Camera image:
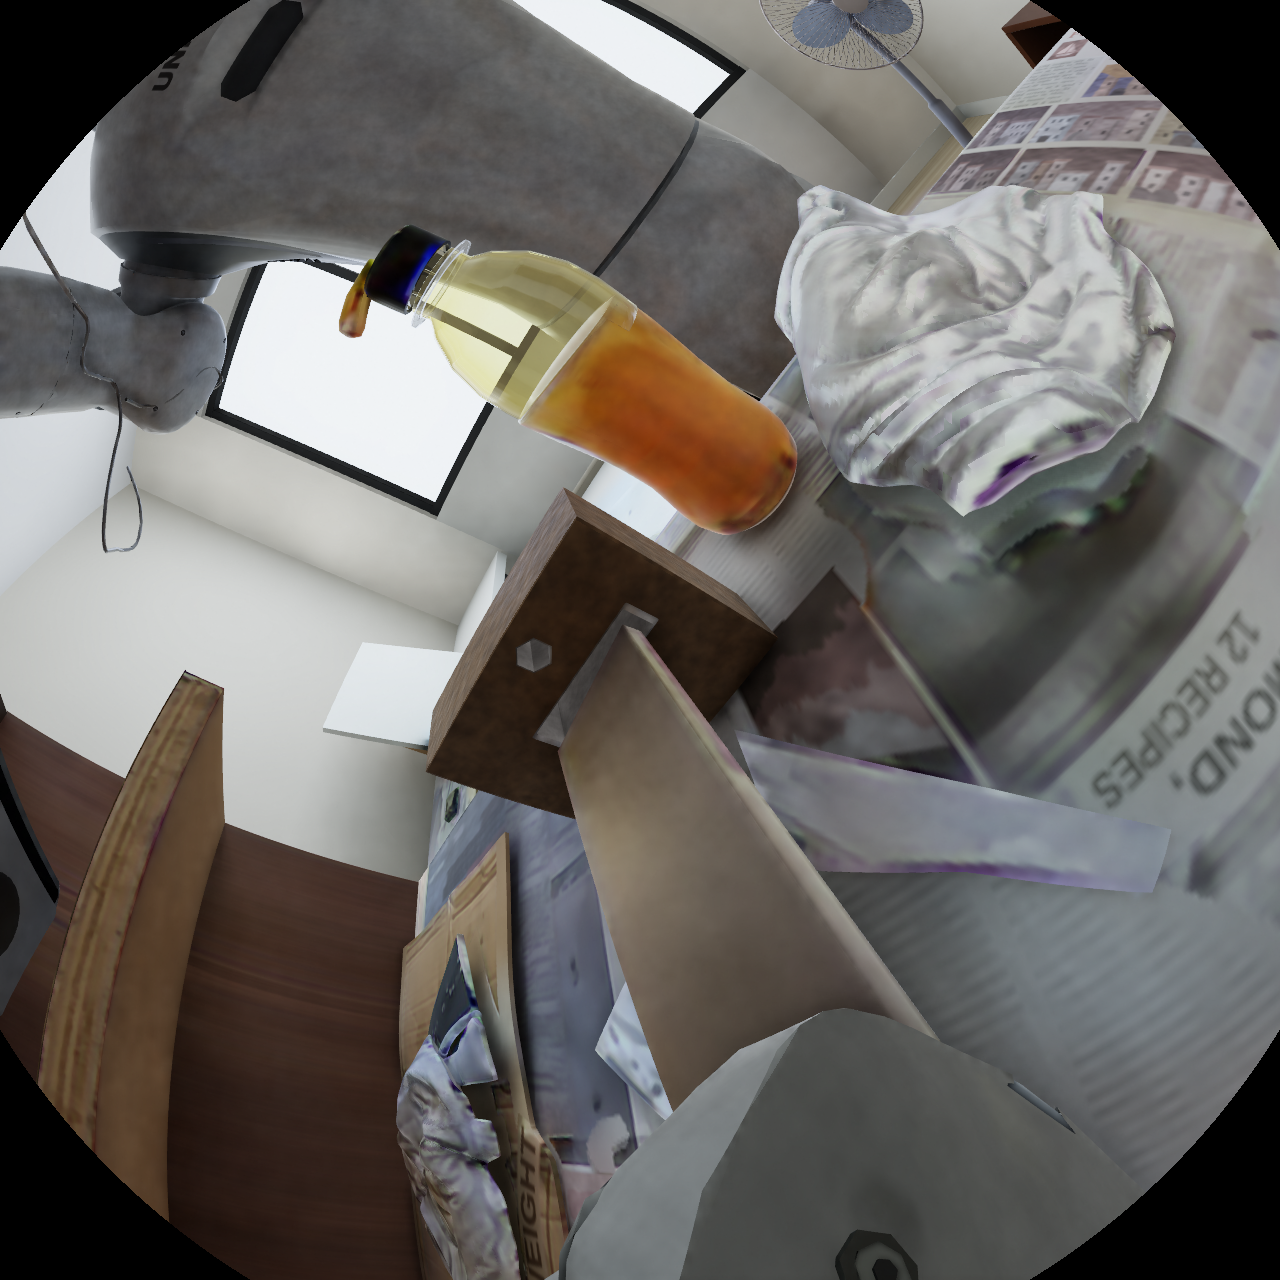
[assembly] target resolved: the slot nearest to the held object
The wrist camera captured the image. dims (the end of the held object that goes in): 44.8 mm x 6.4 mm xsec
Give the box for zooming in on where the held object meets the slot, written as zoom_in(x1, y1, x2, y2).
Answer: zoom_in(350, 450, 1010, 1110)
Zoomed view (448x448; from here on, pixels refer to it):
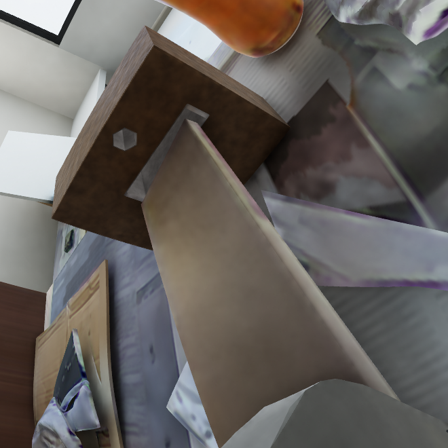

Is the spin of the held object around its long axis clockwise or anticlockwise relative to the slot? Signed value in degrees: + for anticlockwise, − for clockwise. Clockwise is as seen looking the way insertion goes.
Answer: +4.9

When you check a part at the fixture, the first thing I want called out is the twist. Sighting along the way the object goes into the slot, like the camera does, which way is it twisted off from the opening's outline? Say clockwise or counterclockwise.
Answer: counterclockwise

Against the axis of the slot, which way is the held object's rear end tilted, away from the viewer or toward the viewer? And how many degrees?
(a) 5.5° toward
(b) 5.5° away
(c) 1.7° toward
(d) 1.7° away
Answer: a

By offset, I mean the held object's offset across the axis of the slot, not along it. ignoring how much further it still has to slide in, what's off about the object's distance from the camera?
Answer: it's too far

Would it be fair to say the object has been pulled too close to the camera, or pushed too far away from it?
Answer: pushed

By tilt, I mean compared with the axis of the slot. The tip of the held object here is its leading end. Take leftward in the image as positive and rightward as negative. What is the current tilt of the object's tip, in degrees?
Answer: 3.6°

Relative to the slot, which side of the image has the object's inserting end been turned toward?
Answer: Left
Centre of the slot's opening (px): (164, 157)
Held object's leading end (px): (167, 164)
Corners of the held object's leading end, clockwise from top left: (184, 117), (197, 123), (152, 206), (140, 202)
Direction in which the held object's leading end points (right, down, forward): [-0.28, -0.39, 0.87]
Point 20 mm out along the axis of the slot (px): (173, 185)
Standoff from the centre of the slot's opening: 2.9 mm
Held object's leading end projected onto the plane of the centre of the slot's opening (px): (166, 160)
